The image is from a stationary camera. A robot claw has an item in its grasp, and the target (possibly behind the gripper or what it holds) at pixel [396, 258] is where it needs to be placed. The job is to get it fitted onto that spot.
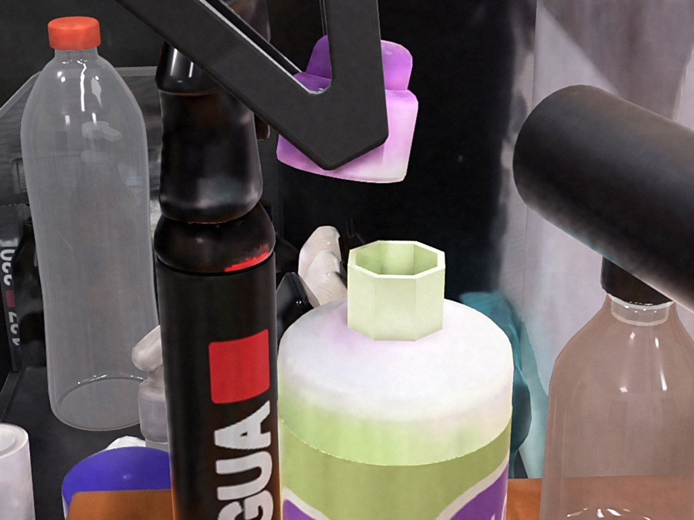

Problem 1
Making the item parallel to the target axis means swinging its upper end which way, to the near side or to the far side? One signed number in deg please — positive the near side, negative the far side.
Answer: 11
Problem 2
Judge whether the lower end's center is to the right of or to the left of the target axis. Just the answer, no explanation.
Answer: Left
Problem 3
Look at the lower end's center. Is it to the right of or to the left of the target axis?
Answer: Left
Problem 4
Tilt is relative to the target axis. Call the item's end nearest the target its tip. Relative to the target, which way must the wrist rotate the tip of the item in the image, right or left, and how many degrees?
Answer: Right, 10 degrees
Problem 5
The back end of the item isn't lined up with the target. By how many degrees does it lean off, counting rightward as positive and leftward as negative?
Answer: +10°
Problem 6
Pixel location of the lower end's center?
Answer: (340, 169)
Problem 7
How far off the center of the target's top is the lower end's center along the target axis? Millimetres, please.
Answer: 20.5 mm
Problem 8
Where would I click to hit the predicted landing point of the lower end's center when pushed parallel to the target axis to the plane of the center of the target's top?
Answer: (340, 259)
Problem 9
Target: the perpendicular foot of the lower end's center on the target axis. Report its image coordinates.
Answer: (397, 168)
